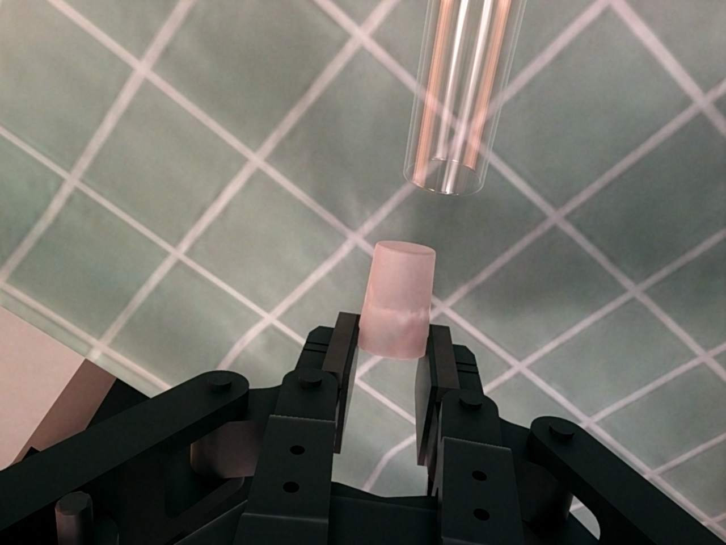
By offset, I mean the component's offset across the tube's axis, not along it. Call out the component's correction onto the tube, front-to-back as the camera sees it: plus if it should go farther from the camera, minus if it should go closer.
+3 mm
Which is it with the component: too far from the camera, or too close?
Too close to the camera, 3 mm.
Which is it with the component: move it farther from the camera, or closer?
Move it farther from the camera, 3 mm.
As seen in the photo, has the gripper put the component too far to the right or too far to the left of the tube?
It has put it too far to the left.
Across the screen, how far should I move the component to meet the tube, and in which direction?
6 mm to the right
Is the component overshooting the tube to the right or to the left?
left
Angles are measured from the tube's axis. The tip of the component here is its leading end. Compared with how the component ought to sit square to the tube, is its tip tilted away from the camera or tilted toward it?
Away from the camera
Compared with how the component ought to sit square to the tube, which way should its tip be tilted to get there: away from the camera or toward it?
Toward it
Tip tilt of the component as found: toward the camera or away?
As found, the tip is tilted 23° away from the camera.
